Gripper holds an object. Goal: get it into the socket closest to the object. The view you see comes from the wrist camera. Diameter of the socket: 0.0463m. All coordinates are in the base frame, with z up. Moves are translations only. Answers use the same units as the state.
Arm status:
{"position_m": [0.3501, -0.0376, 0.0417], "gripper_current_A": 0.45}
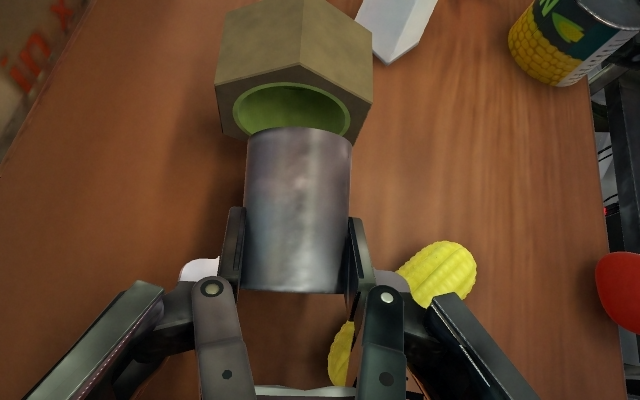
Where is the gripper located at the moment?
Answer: [0.3501, -0.0376, 0.0417]
